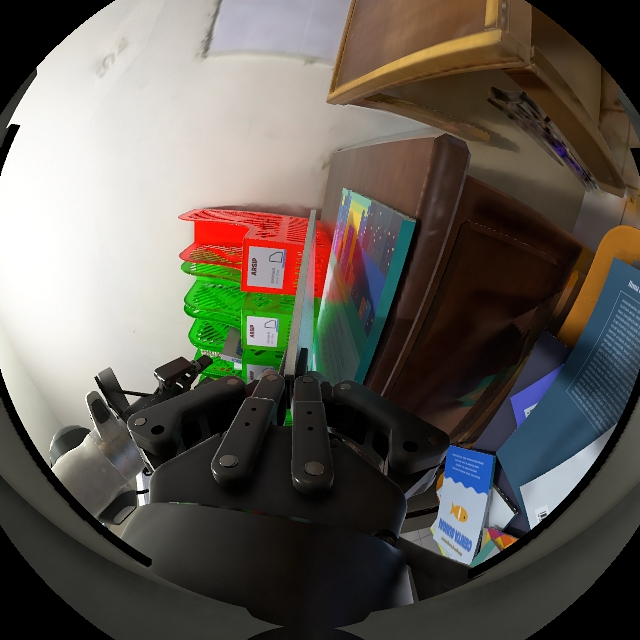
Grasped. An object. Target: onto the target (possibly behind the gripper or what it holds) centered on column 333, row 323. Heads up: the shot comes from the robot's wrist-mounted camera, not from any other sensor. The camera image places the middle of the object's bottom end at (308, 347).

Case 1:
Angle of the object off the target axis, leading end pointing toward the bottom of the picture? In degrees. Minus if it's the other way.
-1
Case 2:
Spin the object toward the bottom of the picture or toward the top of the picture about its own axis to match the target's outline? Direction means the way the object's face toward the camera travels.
up
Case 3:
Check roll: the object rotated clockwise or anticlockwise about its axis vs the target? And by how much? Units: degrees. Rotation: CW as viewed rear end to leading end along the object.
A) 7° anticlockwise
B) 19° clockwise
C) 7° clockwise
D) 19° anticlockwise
B
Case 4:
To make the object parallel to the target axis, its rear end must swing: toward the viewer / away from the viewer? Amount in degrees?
10° toward
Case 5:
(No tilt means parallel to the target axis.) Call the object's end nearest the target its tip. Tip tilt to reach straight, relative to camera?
10° away from the camera.
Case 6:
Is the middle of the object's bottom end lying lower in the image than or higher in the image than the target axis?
lower
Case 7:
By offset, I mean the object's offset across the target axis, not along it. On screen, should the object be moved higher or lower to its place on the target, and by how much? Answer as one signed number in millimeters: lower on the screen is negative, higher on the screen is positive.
+27.5 mm
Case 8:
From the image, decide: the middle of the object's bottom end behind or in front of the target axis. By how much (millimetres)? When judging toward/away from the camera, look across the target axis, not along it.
Can't tell exactly from this view: somewhere between 24.0 mm in front and 3.0 mm in front. I'd look again from closer, or from another side.
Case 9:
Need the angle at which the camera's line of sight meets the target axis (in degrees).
78
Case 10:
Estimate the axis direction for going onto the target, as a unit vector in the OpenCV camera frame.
[0.98, 0.09, 0.16]
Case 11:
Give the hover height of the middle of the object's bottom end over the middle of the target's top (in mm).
26.1
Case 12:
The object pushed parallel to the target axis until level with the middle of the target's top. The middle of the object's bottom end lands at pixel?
(333, 349)
